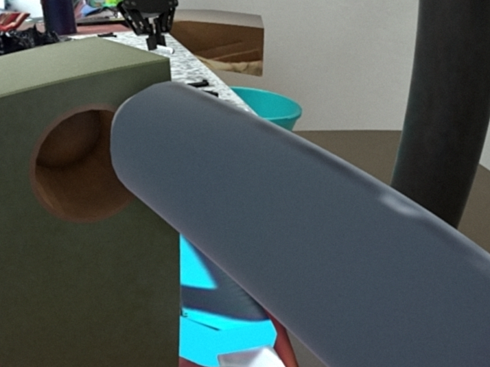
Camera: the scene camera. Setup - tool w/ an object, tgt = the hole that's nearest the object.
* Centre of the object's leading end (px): [142, 126]
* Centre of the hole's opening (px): [92, 166]
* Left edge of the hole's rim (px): [34, 172]
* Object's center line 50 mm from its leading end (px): [319, 252]
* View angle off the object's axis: 31 deg
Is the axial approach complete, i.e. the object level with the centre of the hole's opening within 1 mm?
No
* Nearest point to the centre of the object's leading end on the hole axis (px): [97, 172]
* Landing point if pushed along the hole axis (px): [135, 122]
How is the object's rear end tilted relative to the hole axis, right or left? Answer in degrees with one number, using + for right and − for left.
1
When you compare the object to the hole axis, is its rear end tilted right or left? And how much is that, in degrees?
Right, 1 deg
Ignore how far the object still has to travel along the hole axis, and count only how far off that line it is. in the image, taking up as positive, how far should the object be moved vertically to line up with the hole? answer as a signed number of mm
-9.4 mm
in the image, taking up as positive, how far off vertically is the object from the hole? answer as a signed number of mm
+9.4 mm
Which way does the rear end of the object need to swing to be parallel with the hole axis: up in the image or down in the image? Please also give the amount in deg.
Down, 1 deg
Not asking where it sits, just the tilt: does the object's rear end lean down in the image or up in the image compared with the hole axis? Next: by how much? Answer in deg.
Up, 1 deg
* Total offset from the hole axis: 13.3 mm
